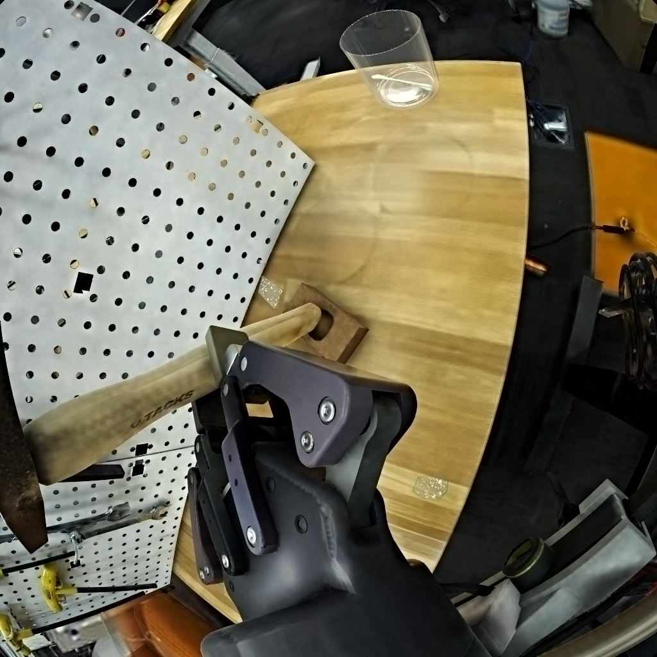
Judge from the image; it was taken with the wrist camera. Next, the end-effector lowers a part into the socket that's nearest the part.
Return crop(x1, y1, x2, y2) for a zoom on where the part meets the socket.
crop(230, 260, 360, 390)
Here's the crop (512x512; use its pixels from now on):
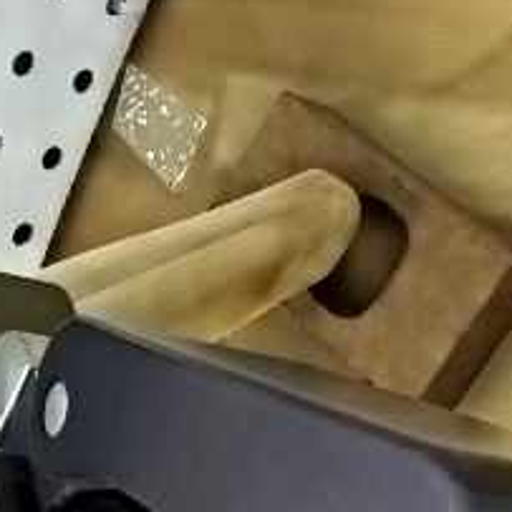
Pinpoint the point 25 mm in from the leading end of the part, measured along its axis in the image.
[275, 244]
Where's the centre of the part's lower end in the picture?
[314, 225]
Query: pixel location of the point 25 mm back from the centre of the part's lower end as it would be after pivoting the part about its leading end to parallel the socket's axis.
[255, 214]
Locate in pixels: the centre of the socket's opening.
[355, 256]
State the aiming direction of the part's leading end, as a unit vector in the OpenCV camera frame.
[0.28, -0.19, 0.94]
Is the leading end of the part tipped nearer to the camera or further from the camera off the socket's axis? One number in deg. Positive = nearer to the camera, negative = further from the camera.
-14
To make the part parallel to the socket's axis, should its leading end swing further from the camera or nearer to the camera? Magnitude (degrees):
14° nearer
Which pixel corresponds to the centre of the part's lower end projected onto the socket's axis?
[330, 252]
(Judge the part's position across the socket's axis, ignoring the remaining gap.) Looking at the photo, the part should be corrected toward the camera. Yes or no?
Yes
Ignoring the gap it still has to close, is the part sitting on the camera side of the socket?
No
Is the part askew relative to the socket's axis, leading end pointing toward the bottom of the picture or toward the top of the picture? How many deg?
13° up
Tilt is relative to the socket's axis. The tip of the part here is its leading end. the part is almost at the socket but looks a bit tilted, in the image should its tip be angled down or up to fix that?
its tip should be angled down.
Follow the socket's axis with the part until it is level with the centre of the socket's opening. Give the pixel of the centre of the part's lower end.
[339, 230]
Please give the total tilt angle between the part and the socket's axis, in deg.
19
